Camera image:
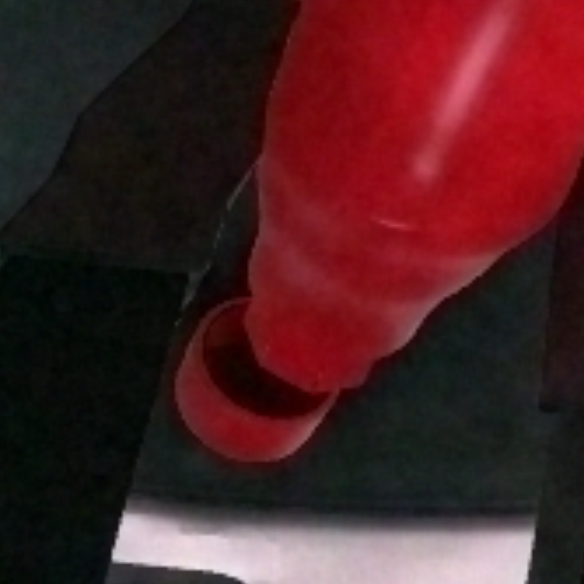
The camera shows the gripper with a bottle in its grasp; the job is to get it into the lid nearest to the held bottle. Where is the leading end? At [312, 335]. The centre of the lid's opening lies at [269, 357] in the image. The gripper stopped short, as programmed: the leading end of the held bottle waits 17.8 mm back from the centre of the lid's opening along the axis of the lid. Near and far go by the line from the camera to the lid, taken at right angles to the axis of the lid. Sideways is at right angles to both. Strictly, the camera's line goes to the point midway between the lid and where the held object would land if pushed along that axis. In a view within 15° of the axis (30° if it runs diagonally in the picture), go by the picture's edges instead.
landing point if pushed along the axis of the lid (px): [265, 409]
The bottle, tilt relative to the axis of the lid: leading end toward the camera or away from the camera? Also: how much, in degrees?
0°
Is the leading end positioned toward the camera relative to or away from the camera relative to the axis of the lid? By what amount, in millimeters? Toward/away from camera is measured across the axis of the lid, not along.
toward, 7.4 mm
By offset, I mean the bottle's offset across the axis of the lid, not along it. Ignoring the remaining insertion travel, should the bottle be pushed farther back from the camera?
Yes.
